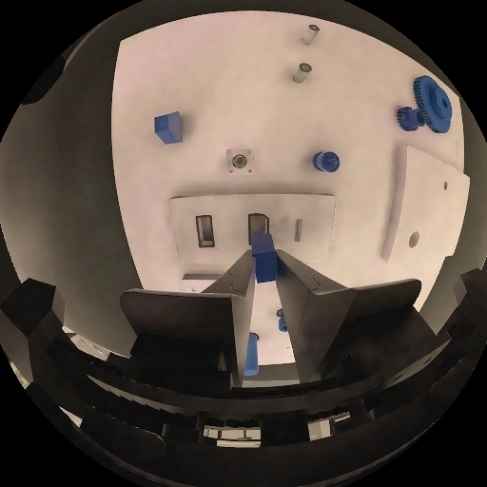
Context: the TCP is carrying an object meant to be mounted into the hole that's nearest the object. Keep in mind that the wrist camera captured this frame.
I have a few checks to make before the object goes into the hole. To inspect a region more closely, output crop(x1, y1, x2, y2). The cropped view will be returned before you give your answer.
crop(210, 170, 310, 270)
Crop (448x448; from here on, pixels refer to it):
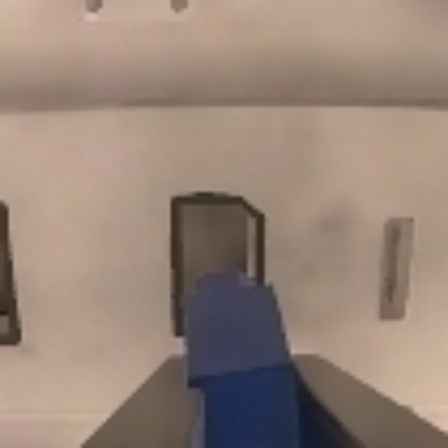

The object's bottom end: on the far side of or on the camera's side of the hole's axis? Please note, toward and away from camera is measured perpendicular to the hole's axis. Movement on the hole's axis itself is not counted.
Far side

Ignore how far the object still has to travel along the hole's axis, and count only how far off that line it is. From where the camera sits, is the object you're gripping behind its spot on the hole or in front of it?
Behind

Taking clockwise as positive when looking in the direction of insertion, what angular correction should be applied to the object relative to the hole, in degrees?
8.5°

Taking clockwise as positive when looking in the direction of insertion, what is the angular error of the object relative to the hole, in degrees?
-8.5°

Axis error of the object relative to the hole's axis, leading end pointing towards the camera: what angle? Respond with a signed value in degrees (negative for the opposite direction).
8.7

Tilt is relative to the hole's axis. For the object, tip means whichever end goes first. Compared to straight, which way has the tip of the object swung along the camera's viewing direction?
Toward the camera

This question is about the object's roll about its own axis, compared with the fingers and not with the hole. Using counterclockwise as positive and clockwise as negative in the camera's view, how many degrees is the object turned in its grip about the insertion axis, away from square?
+9.0°

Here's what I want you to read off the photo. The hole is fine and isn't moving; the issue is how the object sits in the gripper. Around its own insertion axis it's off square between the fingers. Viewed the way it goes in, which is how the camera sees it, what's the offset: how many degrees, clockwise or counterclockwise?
9.0 degrees counterclockwise

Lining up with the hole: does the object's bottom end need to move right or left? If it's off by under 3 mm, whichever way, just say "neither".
neither

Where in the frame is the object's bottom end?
(232, 321)

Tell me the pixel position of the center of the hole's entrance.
(218, 267)

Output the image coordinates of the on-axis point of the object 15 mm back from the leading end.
(241, 383)

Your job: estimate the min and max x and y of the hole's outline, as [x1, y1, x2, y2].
[181, 204, 255, 327]

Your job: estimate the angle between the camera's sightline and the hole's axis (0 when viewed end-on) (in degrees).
20.4°

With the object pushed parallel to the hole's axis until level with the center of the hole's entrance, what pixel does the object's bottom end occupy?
(228, 302)

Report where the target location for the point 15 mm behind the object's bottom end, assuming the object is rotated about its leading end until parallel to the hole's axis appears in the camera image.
(241, 368)

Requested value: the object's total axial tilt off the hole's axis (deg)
8.8°
